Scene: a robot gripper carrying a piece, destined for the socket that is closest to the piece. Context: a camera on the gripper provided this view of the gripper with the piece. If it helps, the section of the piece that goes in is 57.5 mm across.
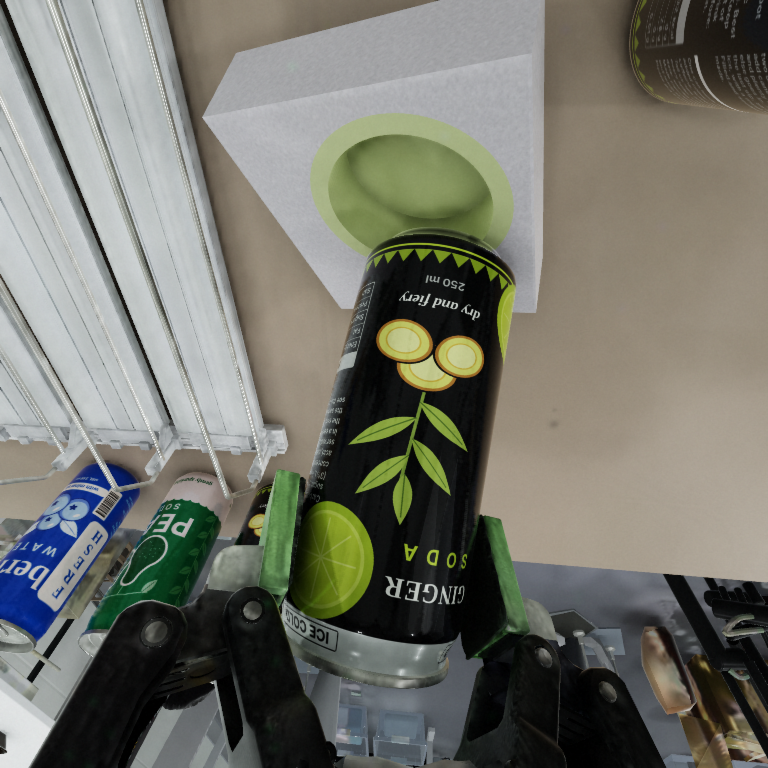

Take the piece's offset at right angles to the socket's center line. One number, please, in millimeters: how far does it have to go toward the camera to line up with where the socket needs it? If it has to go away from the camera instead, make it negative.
+17 mm

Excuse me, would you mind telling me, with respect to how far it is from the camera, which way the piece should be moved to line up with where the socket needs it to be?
Nearer the camera

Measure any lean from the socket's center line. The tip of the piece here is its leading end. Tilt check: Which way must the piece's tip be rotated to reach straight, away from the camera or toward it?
The tip must be rotated 6° away from the camera.

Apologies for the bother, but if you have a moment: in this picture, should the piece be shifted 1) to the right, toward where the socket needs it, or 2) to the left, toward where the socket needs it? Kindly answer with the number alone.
2

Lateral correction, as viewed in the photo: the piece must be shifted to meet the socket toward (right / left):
Left

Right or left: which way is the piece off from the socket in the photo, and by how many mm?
Right, 17 mm
